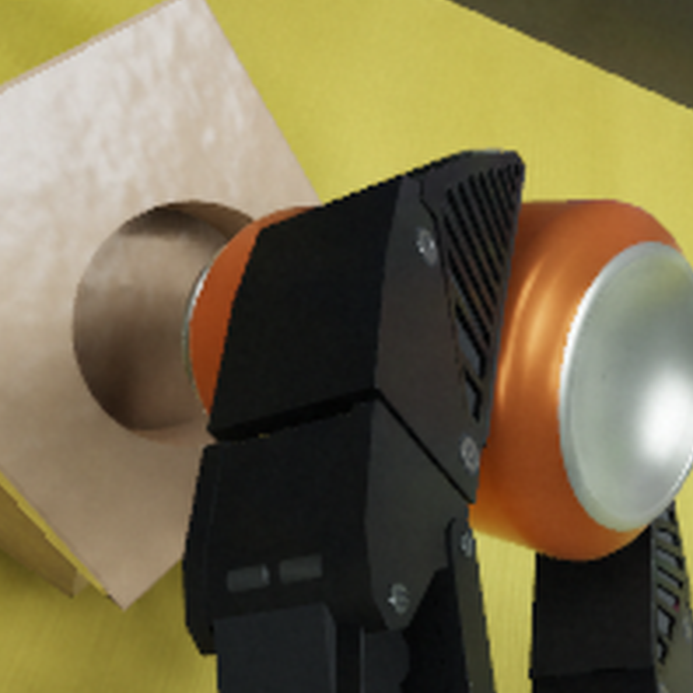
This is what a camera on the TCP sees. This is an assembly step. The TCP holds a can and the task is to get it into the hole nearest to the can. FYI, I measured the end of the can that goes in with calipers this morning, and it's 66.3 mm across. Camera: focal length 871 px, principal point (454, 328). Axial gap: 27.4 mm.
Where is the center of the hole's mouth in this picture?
(200, 324)
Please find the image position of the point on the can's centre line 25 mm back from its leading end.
(331, 340)
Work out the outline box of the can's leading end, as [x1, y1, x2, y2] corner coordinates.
[179, 230, 350, 433]
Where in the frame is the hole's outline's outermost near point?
(72, 308)
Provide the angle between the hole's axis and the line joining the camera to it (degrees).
24.0°
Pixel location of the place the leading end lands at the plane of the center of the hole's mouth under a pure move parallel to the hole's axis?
(227, 326)
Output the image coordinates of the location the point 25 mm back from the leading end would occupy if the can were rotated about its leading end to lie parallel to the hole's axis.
(321, 338)
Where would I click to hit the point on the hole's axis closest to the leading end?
(244, 330)
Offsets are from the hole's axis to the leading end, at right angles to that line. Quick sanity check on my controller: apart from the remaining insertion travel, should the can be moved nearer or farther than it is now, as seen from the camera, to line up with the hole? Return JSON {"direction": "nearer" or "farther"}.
{"direction": "nearer"}
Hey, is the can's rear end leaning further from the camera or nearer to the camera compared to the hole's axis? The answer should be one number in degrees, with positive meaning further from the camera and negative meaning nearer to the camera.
6.6
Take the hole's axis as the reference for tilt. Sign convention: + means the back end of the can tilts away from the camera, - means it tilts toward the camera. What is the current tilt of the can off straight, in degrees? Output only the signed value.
+6.6
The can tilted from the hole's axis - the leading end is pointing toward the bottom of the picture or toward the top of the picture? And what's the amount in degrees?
up, 0.8°
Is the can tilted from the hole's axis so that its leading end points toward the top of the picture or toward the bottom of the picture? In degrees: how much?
up, 0.8°
